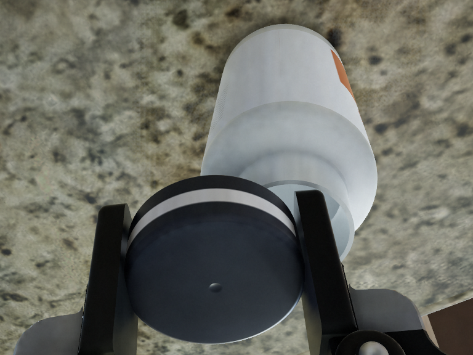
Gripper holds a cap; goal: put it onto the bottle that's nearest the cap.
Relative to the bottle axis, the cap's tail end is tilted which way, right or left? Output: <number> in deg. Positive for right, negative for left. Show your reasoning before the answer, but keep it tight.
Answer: Leading end at (213, 242)
10 mm back along its center line: (214, 273)
If it were straight, that would be at (209, 270)
The difference has a component of 5.5 px right
At about 4.52 px/mm, that's 5.5 / 4.52 = 1.2 mm
Its tail end leans asin(1.2 / 10) = 7° that way, so its leading end points left
Answer: 7
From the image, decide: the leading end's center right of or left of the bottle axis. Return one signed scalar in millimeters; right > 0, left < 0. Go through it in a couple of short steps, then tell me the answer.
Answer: Leading end at (213, 242), bottle at (290, 234)
Gap along the axis ≈ 7.5 mm
Pushed straight on, it lands at (216, 223)
Its miss has a component of 74.1 px left
Scale that way ≈ 4.02 px/mm
Offset = 74.1 / 4.02 = 18.4 mm
Answer: -18.4
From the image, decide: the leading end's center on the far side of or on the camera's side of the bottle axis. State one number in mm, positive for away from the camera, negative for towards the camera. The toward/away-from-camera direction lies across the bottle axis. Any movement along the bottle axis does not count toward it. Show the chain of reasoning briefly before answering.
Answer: Leading end at (213, 242), bottle at (290, 234)
Gap along the axis ≈ 7.5 mm
Pushed straight on, it lands at (216, 223)
Its miss has a component of 6.4 px towards the camera
Scale that way ≈ 3.25 px/mm
Offset = 6.4 / 3.25 = 2.0 mm
Answer: -2.0
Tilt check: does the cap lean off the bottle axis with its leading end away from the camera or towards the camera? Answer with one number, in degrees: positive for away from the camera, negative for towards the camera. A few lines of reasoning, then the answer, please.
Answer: Leading end at (213, 242)
10 mm back along its center line: (214, 273)
If it were straight, that would be at (209, 270)
The difference has a component of 2.5 px away from the camera
At about 3.47 px/mm, that's 2.5 / 3.47 = 0.7 mm
Its tail end leans asin(0.7 / 10) = 4° that way, so its leading end points towards the camera
Answer: -4
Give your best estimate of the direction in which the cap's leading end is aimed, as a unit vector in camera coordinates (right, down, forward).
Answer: [-0.06, -0.58, 0.82]
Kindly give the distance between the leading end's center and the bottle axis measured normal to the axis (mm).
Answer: 18.5
